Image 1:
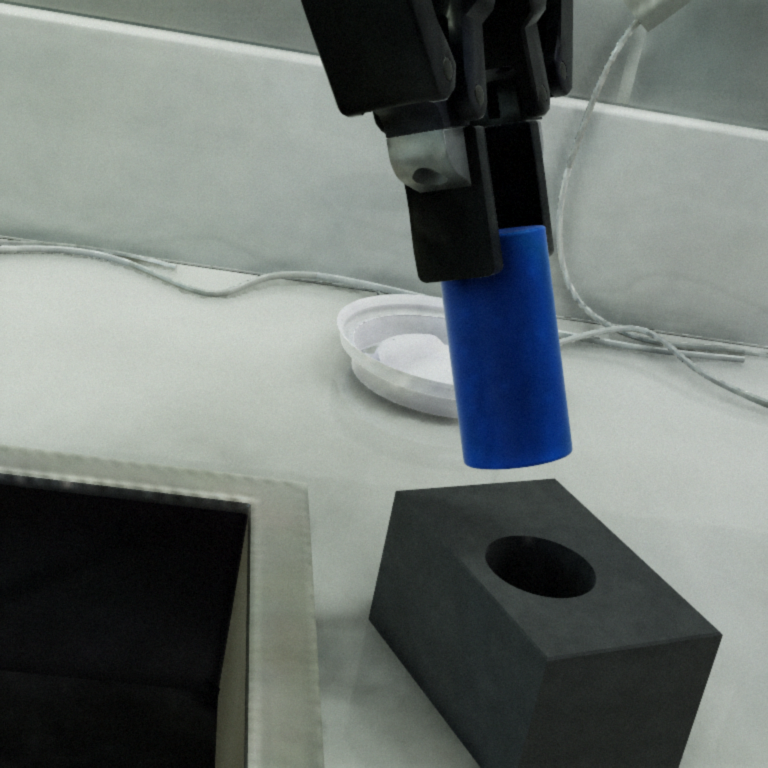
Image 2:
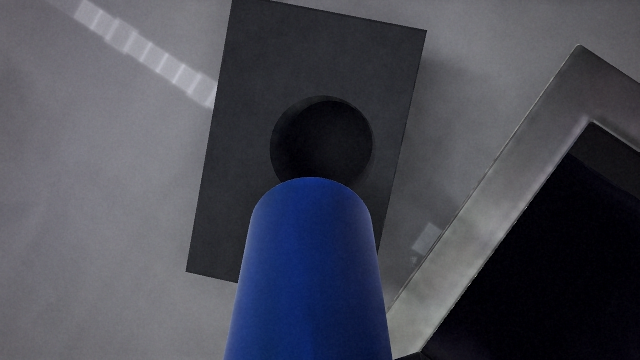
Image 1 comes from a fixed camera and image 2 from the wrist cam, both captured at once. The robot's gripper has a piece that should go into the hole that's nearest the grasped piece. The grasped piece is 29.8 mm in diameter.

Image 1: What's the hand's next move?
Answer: Swing the piece's back end 20.8° right and 12.5° closer to the camera, pivoting on its leading end. Shift the piece 13.1 mm right and 12.3 mm closer to the camera. Then push it straight in.
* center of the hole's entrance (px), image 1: (540, 565)
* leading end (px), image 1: (518, 457)
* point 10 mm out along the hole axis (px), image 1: (549, 534)
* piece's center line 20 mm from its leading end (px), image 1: (509, 384)
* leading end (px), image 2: (310, 228)
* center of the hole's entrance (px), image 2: (322, 149)
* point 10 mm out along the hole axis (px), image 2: (319, 151)
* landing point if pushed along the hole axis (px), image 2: (318, 211)
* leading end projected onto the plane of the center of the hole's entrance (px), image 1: (499, 532)
